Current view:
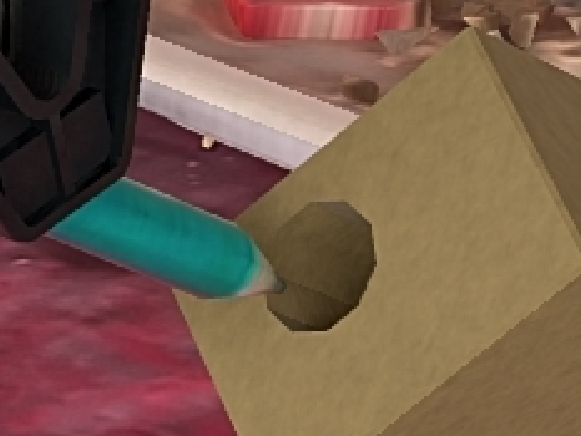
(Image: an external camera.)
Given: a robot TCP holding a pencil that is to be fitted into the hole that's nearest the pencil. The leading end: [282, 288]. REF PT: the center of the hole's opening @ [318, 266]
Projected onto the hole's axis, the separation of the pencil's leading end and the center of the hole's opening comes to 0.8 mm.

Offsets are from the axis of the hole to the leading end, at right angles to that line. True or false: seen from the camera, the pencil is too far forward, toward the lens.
False
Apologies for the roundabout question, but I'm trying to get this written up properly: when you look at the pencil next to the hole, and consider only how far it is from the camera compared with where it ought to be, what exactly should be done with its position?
Move it closer to the camera
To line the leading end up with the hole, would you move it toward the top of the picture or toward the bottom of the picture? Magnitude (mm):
up, 3.0 mm
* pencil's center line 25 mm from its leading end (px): [102, 214]
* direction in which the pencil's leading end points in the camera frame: [0.63, 0.24, 0.74]
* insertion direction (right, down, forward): [0.61, 0.22, 0.76]
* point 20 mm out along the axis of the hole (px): [180, 209]
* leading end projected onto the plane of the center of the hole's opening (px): [287, 290]
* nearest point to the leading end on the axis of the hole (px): [313, 264]
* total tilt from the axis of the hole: 1°
